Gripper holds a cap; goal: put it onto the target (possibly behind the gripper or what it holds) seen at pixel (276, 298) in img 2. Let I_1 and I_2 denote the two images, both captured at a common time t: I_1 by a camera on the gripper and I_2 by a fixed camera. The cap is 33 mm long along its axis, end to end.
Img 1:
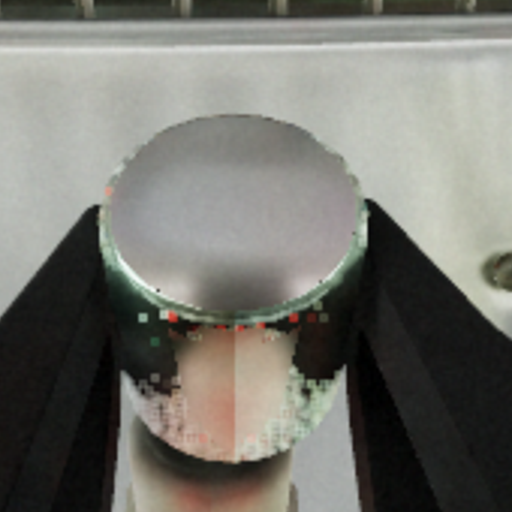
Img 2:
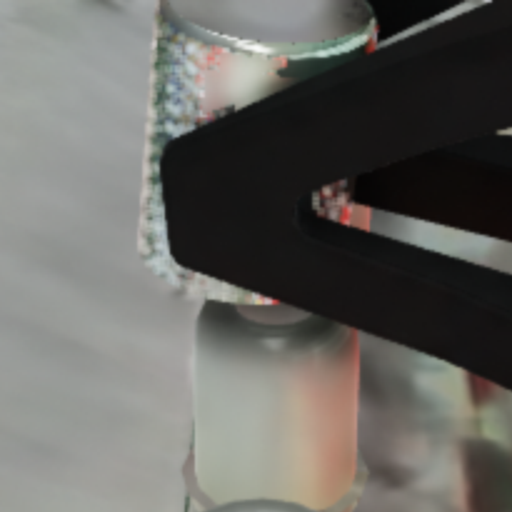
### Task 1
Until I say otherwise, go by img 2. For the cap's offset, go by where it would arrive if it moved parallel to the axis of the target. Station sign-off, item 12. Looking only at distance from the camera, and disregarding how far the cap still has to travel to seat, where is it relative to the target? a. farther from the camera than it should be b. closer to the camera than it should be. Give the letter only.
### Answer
a
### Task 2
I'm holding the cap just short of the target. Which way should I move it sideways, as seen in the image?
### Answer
Right.
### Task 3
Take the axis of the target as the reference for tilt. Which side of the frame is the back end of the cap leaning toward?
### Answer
Right
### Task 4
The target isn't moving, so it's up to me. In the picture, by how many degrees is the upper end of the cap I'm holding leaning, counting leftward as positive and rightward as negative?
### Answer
-5°
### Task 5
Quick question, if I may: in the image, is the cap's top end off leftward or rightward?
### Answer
It is off 5° rightward.
